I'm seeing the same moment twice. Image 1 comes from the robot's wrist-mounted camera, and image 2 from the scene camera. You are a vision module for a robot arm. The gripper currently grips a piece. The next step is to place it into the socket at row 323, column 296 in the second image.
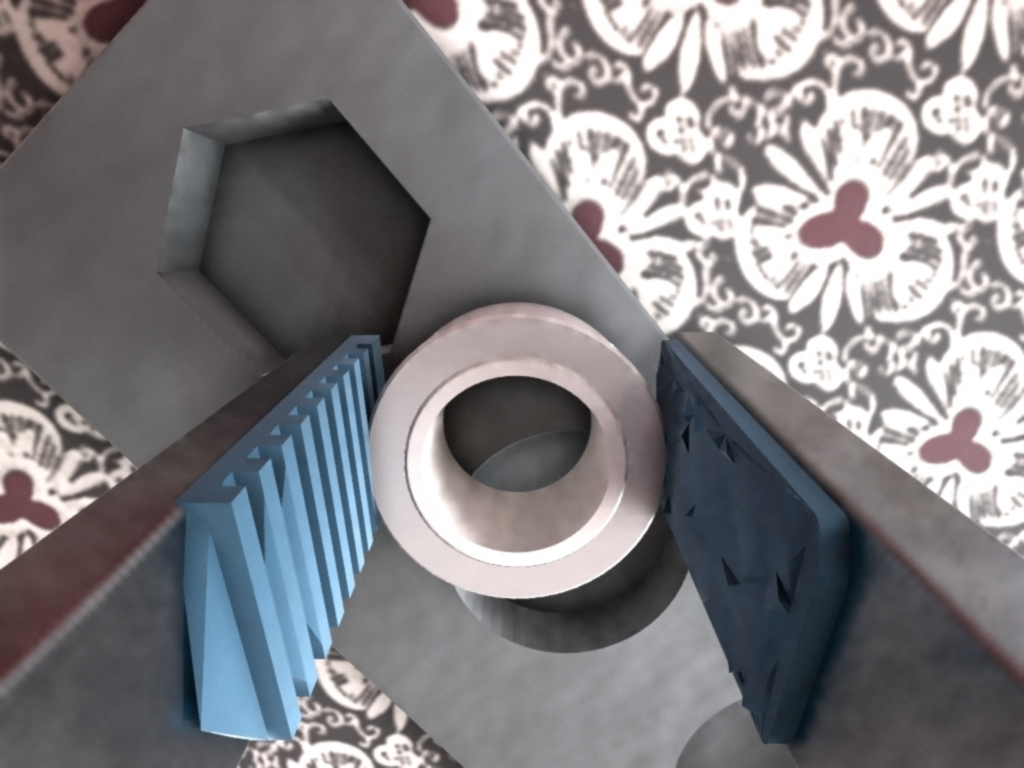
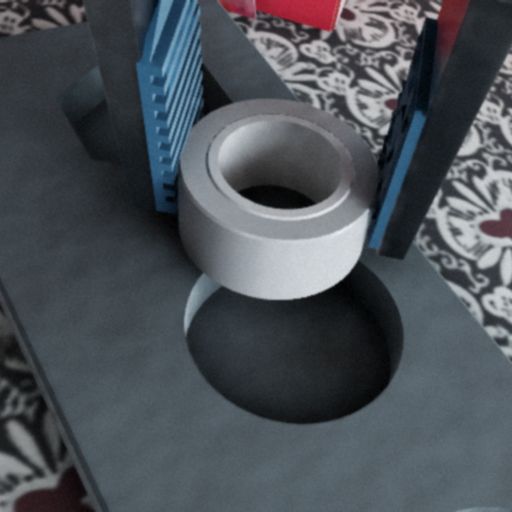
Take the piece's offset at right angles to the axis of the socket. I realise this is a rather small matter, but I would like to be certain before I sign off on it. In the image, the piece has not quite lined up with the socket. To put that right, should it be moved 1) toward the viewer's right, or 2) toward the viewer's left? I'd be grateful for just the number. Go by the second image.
1
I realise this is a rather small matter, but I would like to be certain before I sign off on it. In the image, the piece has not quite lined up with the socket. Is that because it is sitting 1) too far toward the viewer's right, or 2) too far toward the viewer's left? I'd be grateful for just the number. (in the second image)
2
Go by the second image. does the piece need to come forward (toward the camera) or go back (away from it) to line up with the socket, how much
forward, 23.2 mm
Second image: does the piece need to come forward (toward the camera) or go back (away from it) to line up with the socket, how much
forward, 23.2 mm
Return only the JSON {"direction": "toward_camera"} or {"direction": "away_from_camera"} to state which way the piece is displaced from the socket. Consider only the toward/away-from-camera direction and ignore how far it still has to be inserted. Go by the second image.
{"direction": "away_from_camera"}
